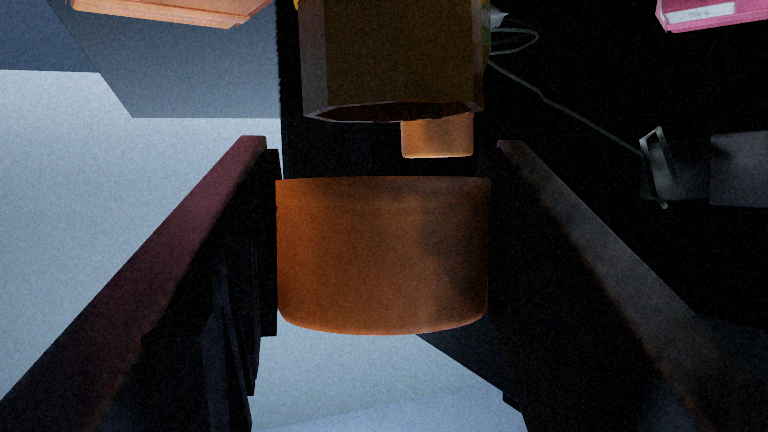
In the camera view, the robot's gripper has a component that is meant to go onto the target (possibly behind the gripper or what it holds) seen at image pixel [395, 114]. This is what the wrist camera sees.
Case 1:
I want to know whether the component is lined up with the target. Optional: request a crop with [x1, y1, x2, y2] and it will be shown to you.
[240, 60, 570, 390]
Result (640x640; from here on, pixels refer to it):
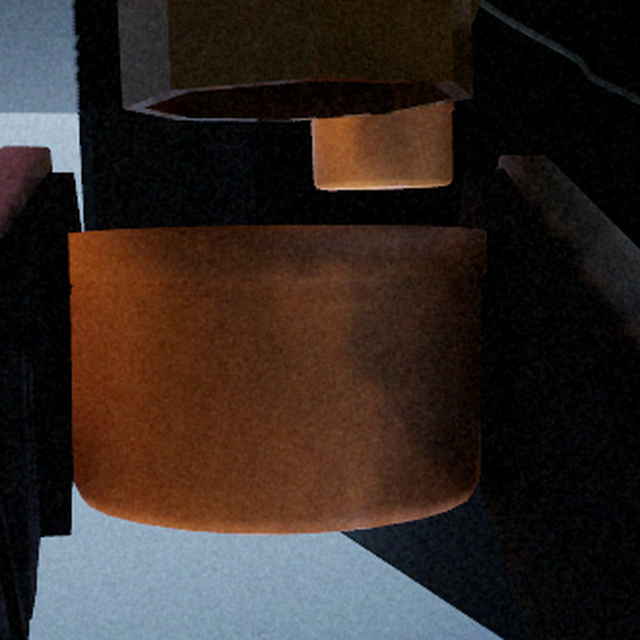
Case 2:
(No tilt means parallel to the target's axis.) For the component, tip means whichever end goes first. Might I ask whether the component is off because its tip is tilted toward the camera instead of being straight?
No
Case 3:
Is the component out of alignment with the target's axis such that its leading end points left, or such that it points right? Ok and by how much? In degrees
Right, 1 degree
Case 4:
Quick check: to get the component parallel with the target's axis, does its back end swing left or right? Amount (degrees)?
Right, 1 degree
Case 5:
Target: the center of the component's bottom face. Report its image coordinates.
[274, 234]
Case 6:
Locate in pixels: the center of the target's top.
[301, 105]
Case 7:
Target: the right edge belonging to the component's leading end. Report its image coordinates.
[483, 232]
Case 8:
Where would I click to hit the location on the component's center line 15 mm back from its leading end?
[276, 435]
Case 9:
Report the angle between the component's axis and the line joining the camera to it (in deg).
88 degrees
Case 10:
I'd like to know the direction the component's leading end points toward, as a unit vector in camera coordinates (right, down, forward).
[-0.01, -1.00, -0.03]
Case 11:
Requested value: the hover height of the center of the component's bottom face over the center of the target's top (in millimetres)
9 mm
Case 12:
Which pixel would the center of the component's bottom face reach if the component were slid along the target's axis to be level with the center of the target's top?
[269, 106]
